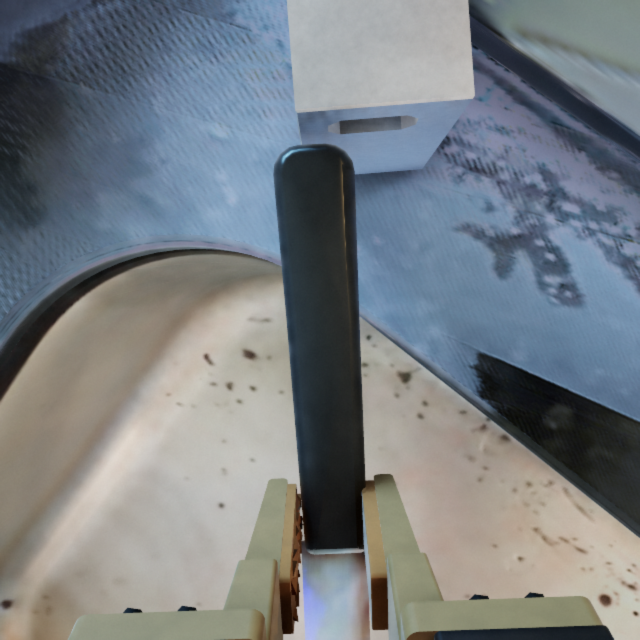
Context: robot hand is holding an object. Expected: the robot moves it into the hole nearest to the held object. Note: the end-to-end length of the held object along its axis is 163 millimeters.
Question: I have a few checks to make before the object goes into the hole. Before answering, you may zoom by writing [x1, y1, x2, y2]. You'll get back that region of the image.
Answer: [180, 80, 550, 450]
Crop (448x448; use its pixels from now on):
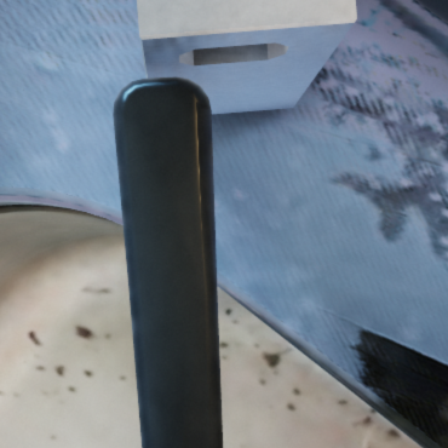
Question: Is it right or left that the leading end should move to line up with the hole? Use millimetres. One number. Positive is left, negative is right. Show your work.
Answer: Leading end at [159, 79], hole at [233, 54]
Gap along the axis ≈ 3.0 mm
Pushed straight in, it lands at [158, 63]
Its miss has a component of 75.5 px left
Scale that way ≈ 5.56 px/mm
Offset = 75.5 / 5.56 = 13.6 mm
=> -13.6
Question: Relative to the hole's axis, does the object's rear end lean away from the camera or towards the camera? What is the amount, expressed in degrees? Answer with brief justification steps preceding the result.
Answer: Leading end at [159, 79]
50 mm back along its center line: [175, 353]
If it were straight, that would be at [180, 354]
The difference has a component of 0.6 px away from the camera
At about 0.6 px/mm, that's 0.6 / 0.6 = 1.0 mm
Its rear end leans asin(1.0 / 50) = 1° that way, so its leading end points towards the camera
=> away, 1 degree
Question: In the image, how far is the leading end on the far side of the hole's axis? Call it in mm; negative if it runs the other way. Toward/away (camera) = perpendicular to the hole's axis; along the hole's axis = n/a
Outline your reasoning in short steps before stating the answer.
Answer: Leading end at [159, 79], hole at [233, 54]
Gap along the axis ≈ 3.0 mm
Pushed straight in, it lands at [158, 63]
Its miss has a component of 1.7 px away from the camera
Scale that way ≈ 1.33 px/mm
Offset = 1.7 / 1.33 = 1.3 mm
=> 1.3
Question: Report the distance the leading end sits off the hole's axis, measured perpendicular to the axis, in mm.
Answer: 13.6 mm
